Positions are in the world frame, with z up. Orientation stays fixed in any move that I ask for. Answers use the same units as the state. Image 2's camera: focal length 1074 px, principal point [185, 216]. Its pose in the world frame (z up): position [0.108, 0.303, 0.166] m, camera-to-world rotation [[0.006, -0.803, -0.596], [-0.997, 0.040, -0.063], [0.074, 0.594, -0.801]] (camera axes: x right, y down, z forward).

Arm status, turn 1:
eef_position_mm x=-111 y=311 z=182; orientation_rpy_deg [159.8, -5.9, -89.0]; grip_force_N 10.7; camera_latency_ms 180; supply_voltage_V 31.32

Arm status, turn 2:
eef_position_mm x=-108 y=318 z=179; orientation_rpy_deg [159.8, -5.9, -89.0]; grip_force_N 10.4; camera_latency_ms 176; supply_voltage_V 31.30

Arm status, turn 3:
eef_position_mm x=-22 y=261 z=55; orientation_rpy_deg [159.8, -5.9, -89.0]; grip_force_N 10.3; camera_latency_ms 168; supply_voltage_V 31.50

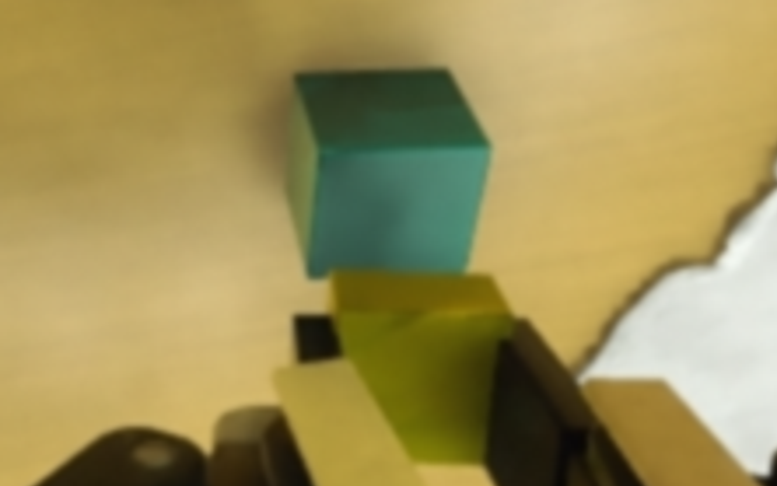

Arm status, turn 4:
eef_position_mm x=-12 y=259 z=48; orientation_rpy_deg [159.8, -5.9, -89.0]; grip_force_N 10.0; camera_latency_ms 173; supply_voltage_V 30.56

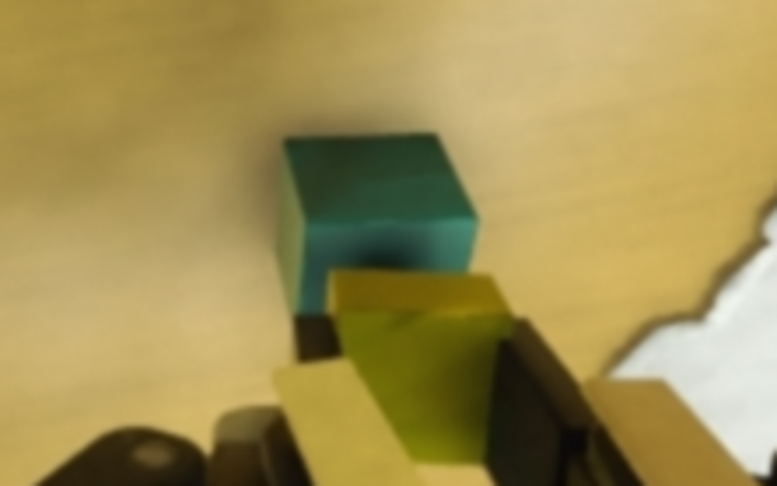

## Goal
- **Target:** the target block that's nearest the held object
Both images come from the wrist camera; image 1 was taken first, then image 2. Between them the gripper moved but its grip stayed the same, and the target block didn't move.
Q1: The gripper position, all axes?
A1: x=-12 y=259 z=48

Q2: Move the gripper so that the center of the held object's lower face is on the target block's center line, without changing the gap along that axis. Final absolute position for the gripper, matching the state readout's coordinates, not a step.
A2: x=-12 y=259 z=48
